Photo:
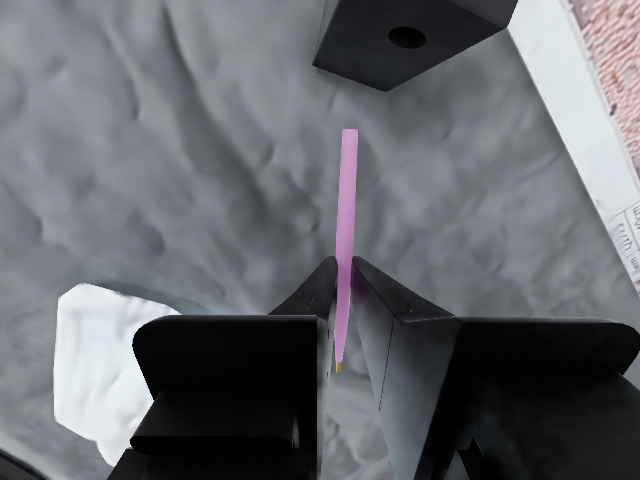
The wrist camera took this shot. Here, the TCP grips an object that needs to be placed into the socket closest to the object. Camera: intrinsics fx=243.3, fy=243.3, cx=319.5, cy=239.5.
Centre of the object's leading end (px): [350, 129]
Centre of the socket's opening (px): [406, 38]
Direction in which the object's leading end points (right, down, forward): [0.00, -0.91, -0.41]
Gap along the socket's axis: 29.8 mm
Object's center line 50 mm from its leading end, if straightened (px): [315, 259]
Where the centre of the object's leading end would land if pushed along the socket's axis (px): [377, 28]
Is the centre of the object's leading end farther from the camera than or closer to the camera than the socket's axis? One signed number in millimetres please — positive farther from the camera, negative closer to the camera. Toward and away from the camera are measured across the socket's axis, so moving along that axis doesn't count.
-1.9
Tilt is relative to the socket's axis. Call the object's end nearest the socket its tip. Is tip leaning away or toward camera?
toward
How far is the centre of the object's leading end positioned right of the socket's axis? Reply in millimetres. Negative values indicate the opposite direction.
-9.7
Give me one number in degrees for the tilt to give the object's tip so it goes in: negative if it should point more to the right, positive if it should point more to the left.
-13°
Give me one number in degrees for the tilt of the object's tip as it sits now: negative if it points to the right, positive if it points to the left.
+13°
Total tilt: 16°
